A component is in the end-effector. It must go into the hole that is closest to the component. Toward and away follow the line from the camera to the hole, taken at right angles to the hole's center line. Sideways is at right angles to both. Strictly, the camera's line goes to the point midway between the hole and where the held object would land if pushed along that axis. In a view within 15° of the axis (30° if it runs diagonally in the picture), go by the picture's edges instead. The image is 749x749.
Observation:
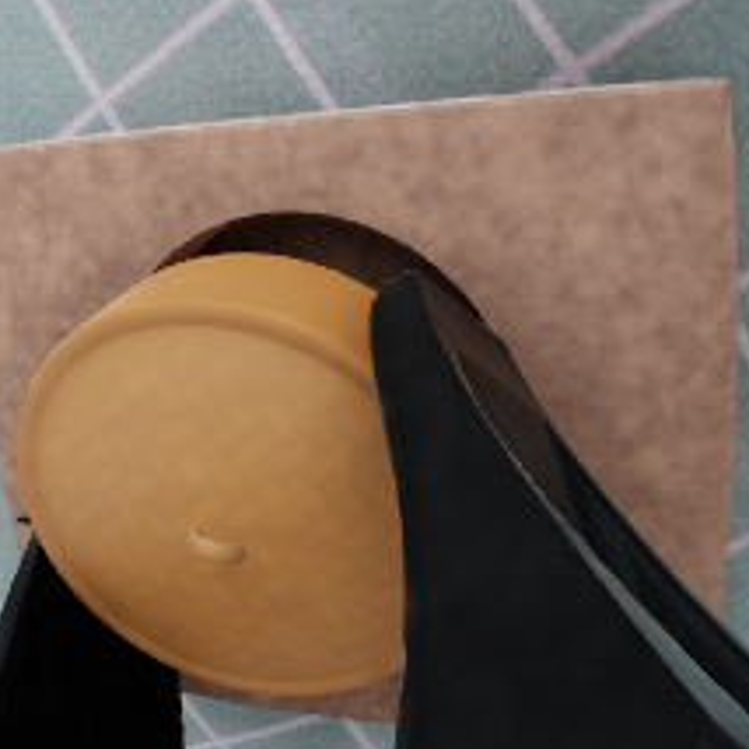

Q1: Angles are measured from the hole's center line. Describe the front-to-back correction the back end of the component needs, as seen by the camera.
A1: Leaning toward the camera

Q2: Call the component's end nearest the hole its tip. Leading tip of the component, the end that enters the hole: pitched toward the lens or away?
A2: Toward the lens

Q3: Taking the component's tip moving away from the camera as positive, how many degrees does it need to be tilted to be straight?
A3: 2°

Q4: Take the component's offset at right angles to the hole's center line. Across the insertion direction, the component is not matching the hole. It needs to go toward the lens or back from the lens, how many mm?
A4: Toward the lens, 4 mm.

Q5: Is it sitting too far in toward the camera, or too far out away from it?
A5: Too far out away from it

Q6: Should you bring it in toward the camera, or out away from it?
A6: In toward the camera

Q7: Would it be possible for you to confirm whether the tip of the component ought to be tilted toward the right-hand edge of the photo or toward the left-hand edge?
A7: It ought to be tilted toward the right-hand edge.
